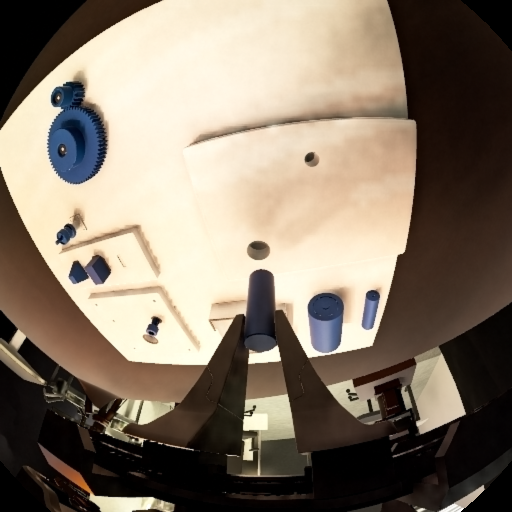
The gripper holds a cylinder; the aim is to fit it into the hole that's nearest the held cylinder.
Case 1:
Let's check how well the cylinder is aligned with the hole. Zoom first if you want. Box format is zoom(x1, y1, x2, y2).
zoom(210, 210, 370, 370)
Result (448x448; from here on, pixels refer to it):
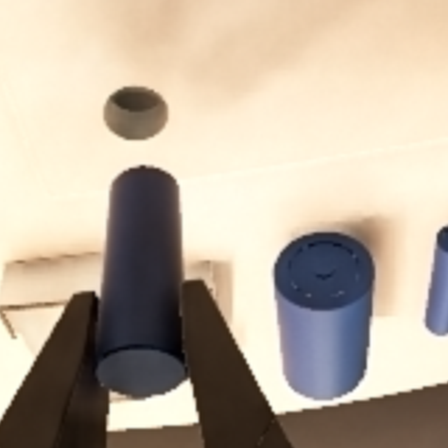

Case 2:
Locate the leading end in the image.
[144, 192]

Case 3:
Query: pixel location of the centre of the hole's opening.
[135, 114]

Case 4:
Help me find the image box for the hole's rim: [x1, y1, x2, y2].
[102, 86, 168, 140]

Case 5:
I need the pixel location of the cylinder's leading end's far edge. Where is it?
[144, 219]

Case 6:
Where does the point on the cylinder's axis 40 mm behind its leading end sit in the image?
[141, 333]

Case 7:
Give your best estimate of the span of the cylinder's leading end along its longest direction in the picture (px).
71 px

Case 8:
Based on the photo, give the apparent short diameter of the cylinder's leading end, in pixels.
55 px

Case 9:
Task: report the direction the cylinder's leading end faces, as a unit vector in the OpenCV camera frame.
[0.03, -0.55, 0.83]

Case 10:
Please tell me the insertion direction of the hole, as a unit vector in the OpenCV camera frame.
[0.02, -0.58, 0.81]

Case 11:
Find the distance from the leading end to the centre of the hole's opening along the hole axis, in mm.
26 mm

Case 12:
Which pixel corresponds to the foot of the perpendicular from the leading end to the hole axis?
[134, 180]

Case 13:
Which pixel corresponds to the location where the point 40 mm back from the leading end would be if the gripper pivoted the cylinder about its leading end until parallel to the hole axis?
[143, 337]

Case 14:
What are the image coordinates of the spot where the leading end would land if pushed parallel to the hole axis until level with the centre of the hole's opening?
[145, 125]

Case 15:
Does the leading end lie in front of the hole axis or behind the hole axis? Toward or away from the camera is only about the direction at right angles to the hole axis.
behind

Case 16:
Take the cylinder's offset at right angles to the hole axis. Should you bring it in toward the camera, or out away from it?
In toward the camera
